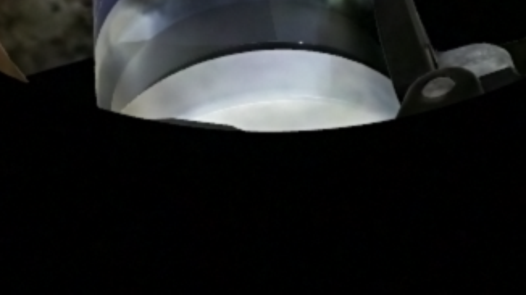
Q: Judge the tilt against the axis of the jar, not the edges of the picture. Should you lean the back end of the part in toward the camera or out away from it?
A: away
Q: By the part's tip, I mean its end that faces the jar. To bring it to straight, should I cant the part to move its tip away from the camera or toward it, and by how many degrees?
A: Tip toward the camera, 3°
